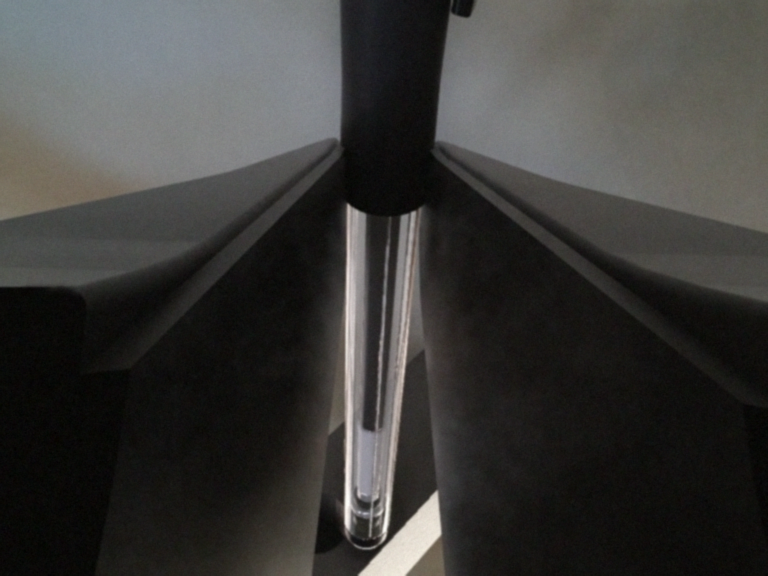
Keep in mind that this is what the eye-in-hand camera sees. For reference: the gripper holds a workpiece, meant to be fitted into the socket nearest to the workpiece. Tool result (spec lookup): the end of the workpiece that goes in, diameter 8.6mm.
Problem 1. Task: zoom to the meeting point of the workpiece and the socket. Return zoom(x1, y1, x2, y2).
zoom(170, 316, 430, 576)
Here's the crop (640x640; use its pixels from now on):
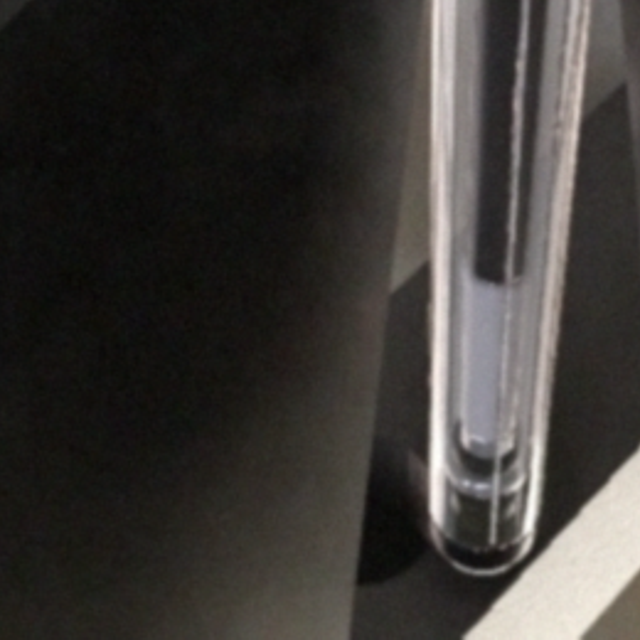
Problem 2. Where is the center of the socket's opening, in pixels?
(360, 507)
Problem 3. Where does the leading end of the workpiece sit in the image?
(482, 531)
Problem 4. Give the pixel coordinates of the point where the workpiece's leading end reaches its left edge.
(430, 530)
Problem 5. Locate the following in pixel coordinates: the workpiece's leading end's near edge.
(482, 581)
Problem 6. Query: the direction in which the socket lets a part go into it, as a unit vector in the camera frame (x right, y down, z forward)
[-0.06, 0.65, 0.75]
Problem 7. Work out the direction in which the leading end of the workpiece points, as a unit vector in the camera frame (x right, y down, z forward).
[-0.04, 0.72, 0.69]
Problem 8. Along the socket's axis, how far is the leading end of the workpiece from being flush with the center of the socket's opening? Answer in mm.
1.8 mm
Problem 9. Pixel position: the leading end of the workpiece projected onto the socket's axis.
(360, 498)
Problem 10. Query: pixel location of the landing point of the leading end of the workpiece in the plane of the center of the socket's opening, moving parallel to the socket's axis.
(482, 540)
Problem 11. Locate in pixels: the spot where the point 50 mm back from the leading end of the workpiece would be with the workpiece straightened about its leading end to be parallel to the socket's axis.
(516, 183)
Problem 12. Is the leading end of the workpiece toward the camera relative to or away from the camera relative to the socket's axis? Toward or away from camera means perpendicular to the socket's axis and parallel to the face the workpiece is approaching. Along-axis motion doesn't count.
toward
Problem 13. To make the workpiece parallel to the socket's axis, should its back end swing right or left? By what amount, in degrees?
right, 1°
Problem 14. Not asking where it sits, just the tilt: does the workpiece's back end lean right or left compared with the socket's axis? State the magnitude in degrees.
left, 1°
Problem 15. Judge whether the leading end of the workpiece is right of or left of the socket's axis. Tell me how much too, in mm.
right, 9.8 mm
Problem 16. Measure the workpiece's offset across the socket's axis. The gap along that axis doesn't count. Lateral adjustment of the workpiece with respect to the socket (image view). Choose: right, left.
Left
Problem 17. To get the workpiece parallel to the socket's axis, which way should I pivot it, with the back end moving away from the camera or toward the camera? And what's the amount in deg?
toward, 5°
